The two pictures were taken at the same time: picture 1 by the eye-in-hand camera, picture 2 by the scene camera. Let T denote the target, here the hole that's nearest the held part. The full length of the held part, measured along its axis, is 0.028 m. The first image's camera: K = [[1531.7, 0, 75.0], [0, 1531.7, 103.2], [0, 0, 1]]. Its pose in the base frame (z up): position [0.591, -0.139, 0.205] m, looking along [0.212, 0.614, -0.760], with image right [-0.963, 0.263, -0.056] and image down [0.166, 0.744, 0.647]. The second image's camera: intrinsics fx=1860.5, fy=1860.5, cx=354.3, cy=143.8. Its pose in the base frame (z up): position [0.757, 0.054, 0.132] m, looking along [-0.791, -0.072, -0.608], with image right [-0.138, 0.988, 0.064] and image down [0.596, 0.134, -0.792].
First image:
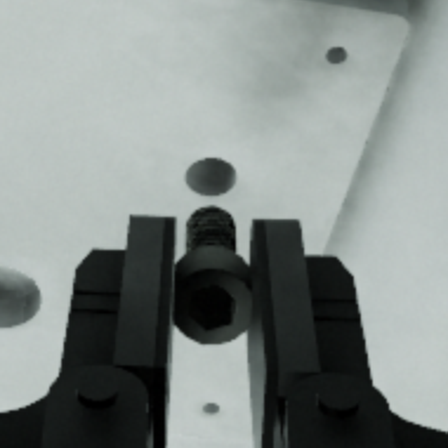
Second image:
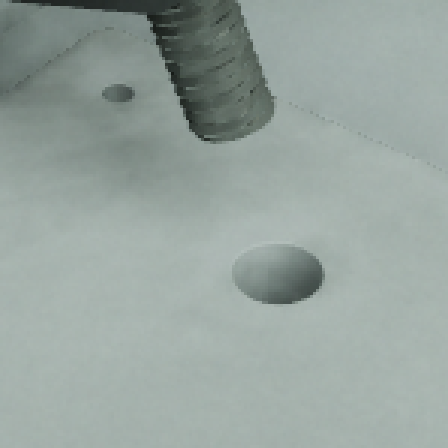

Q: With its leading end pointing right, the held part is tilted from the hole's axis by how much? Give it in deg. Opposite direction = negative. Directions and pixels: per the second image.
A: 19.5

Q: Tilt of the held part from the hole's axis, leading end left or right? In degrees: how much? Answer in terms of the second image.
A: Right, 19.5 deg

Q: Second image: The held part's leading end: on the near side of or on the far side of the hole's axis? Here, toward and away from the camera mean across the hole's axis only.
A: Far side

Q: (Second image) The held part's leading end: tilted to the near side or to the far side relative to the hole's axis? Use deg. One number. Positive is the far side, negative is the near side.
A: -7.6

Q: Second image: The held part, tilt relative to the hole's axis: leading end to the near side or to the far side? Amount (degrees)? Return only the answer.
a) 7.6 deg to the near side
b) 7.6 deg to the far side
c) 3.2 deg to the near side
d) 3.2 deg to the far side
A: a
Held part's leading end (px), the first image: (210, 227)
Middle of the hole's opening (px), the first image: (211, 177)
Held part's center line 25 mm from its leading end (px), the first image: (211, 298)
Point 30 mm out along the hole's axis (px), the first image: (213, 310)
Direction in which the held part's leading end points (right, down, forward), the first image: [0.07, -0.33, 0.94]
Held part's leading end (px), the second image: (233, 120)
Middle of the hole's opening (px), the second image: (277, 271)
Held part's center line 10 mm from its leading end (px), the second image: (198, 24)
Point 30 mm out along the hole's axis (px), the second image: (290, 7)
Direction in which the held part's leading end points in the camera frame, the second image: [0.28, 0.83, 0.49]
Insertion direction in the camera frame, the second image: [-0.06, 0.79, 0.61]
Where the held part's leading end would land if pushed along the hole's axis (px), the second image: (229, 260)
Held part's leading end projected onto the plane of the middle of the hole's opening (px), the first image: (209, 156)

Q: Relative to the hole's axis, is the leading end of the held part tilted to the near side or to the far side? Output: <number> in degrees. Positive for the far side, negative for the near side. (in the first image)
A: 20.9

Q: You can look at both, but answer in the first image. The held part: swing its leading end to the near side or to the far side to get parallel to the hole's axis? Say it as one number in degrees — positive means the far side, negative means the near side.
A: -20.9
